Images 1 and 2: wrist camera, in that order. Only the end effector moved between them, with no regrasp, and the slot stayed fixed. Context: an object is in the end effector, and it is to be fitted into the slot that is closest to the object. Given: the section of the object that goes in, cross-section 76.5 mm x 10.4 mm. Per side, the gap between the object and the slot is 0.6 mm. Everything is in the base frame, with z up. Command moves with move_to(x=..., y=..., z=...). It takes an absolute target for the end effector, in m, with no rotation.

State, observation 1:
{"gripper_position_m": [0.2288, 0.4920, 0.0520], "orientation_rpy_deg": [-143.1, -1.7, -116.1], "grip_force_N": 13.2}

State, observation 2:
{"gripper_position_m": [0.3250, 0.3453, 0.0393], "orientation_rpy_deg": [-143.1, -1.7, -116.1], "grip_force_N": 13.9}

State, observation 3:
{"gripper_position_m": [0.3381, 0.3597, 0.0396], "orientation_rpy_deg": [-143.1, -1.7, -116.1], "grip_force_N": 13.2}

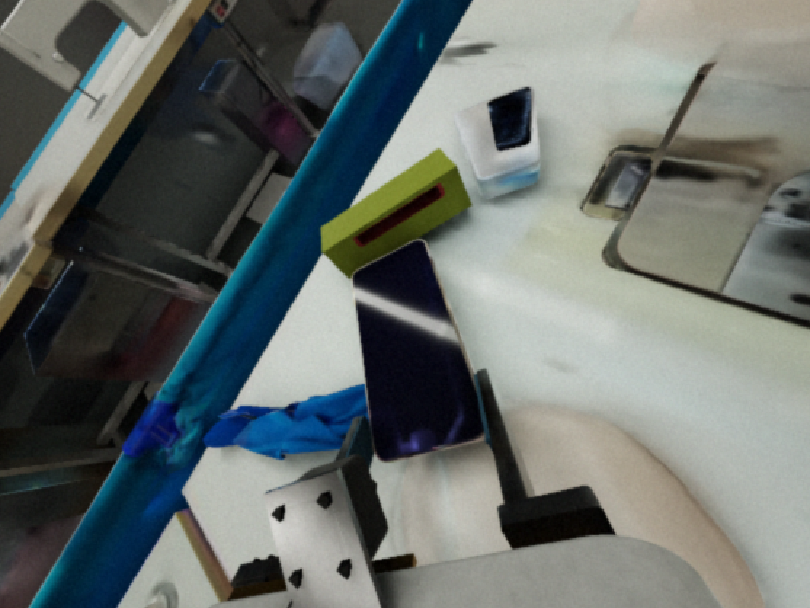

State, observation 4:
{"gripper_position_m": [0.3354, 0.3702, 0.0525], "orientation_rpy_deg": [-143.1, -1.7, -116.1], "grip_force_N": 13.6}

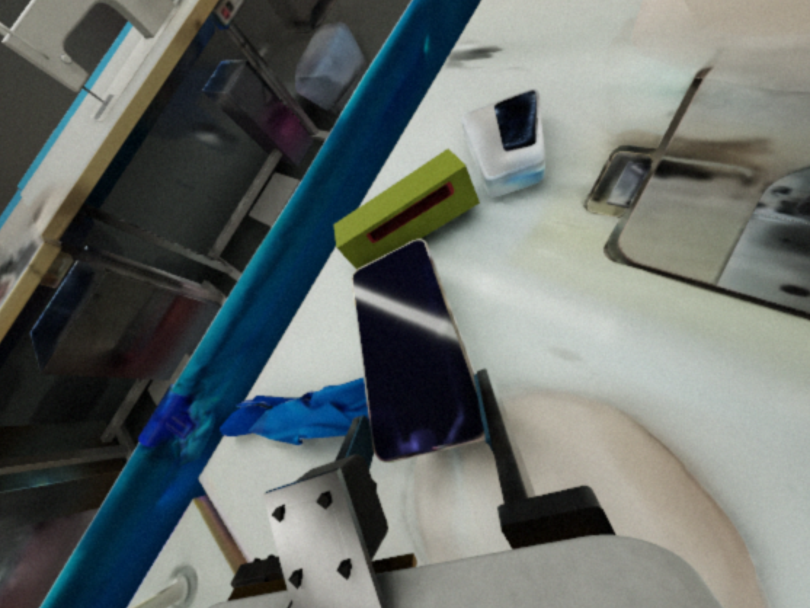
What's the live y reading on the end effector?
0.3702

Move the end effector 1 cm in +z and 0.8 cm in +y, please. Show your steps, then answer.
Now at [0.3354, 0.3702, 0.0525]
Move by [0.0000, 0.0080, 0.0100]
x: 0.3354 + 0.0000 = 0.3354
y: 0.3702 + 0.0080 = 0.3782
z: 0.0525 + 0.0100 = 0.0625
Final answer: move_to(x=0.3354, y=0.3782, z=0.0625)
